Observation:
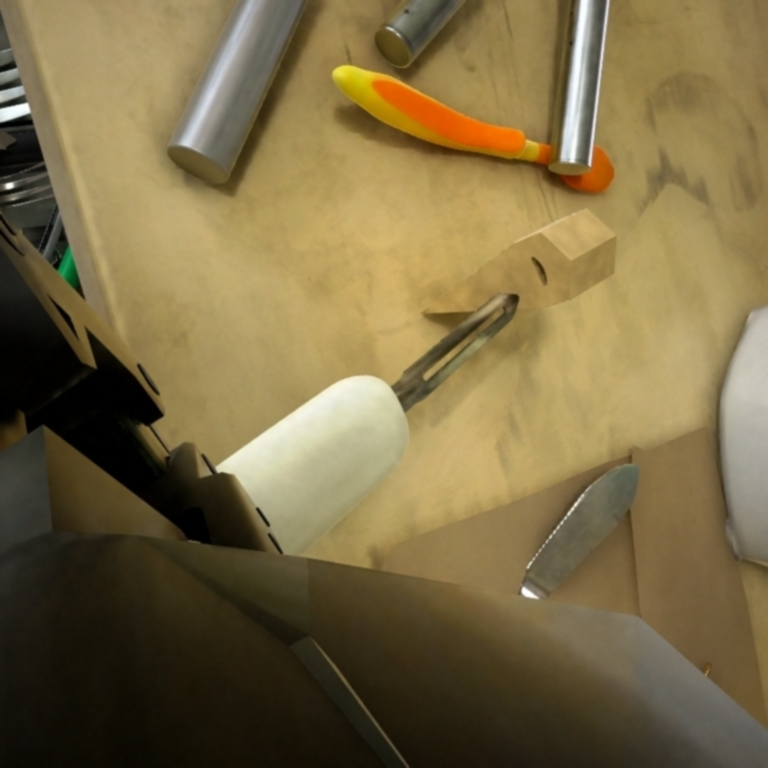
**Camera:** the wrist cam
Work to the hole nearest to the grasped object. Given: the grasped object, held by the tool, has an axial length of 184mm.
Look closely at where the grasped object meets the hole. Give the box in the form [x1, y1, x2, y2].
[420, 220, 550, 350]
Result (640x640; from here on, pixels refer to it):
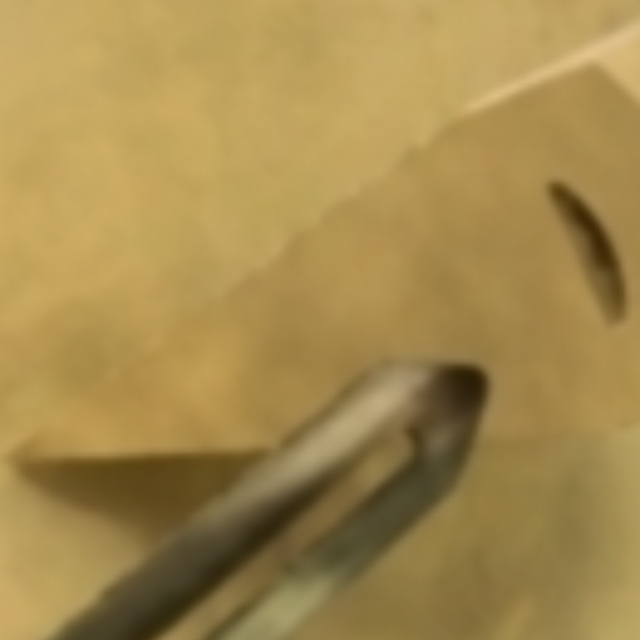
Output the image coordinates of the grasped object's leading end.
[483, 376]
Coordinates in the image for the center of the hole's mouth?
[595, 252]
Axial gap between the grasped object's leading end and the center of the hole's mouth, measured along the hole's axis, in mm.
6.9 mm
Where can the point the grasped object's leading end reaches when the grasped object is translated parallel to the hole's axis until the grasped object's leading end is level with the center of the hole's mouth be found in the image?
[550, 338]
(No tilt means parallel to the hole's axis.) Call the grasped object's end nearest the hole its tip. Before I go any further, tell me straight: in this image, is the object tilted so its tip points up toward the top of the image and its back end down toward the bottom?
Yes
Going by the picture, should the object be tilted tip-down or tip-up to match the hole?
tip-down
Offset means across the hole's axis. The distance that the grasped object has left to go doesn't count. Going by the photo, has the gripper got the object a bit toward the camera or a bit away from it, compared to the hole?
A bit away from the camera, 7.3 mm.
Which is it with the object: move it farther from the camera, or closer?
Move it closer to the camera, 7.3 mm.
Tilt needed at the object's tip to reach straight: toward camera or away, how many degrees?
Toward, 6°
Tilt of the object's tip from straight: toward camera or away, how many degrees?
Away, 6°
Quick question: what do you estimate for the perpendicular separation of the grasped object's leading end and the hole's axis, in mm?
8.1 mm
